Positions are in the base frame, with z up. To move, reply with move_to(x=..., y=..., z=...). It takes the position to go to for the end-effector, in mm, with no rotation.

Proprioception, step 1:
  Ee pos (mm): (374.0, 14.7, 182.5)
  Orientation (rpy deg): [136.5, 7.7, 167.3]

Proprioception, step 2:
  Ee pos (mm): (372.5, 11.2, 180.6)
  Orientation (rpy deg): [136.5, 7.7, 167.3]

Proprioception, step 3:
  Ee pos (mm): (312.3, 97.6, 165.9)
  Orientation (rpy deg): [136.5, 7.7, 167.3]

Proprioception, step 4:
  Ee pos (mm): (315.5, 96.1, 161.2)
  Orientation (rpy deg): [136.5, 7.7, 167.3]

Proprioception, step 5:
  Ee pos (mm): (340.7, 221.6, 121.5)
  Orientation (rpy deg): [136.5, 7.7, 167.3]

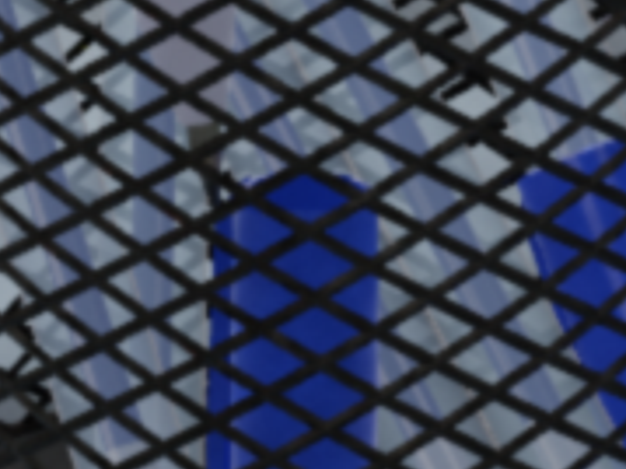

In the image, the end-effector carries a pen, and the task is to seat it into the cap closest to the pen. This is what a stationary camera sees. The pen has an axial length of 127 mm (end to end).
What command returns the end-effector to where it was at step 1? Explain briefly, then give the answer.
Now at (340.7, 221.6, 121.5)
Move by (33.3, -206.9, 61.0)
x: 340.7 + 33.3 = 374.0
y: 221.6 - 206.9 = 14.7
z: 121.5 + 61.0 = 182.5
Final answer: move_to(x=374.0, y=14.7, z=182.5)

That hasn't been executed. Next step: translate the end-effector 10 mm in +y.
move_to(x=340.7, y=231.6, z=121.5)

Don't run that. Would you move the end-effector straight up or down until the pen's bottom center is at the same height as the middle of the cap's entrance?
move_to(x=340.7, y=221.6, z=119.8)
